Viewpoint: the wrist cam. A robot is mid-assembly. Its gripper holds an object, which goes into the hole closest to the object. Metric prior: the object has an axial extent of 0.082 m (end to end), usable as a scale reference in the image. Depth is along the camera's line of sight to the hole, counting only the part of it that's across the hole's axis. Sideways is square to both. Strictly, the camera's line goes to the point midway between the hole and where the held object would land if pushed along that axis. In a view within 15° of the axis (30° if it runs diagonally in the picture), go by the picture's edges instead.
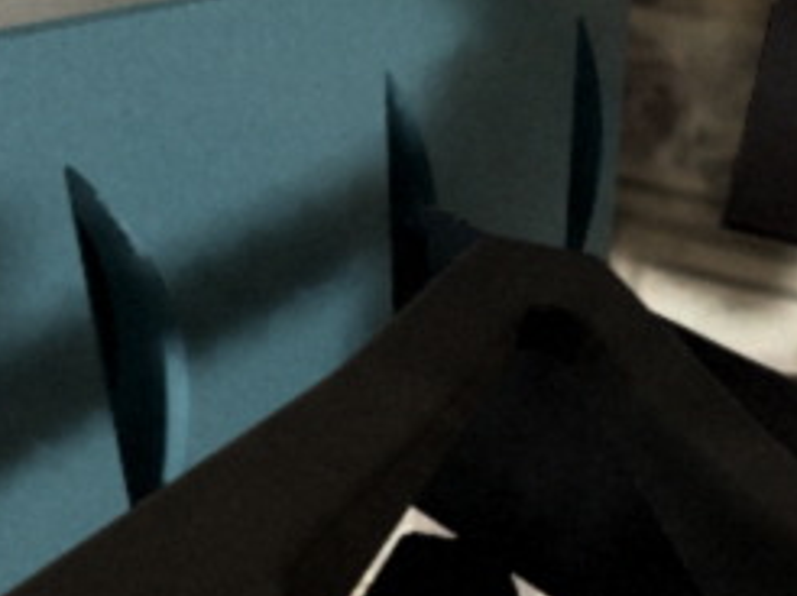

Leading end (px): (413, 346)
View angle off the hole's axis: 51 degrees
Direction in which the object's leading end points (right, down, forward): [-0.82, -0.39, 0.42]
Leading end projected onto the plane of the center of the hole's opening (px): (385, 331)
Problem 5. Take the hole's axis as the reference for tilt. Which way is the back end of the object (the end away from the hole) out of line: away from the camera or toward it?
Away from the camera
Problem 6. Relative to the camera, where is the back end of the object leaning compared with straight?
Away from the camera
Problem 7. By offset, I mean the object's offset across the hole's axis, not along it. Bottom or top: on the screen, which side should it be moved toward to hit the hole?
top
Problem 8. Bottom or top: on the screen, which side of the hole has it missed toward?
bottom
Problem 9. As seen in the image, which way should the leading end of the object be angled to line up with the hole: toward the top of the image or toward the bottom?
bottom
